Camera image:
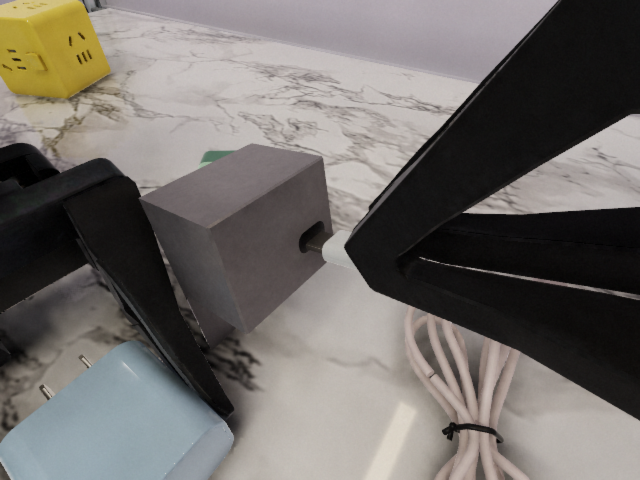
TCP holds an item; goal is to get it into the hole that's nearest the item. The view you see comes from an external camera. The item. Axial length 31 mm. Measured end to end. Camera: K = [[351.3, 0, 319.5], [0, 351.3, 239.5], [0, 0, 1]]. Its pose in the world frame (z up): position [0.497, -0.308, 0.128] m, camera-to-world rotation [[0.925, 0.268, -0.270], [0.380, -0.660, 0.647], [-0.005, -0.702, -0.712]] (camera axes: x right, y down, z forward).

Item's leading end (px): (314, 240)
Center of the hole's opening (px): (312, 237)
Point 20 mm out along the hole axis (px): (370, 257)
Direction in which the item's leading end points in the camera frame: [-0.76, -0.19, 0.62]
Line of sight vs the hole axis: 54°
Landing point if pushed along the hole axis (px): (312, 239)
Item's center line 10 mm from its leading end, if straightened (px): (342, 250)
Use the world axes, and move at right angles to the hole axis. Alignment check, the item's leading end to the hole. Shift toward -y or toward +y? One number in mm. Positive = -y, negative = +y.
-0.3
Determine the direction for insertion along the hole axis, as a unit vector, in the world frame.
[-0.94, 0.26, -0.20]
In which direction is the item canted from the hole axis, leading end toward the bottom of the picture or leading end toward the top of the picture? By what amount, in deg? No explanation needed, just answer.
4° down
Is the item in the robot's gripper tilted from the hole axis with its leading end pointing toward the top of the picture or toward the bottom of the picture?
Down
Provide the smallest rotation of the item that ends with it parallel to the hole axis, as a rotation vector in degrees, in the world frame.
[2, 6, 0]
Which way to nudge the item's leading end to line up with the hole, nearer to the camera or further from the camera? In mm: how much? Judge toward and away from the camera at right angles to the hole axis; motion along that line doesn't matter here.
0.4 mm nearer
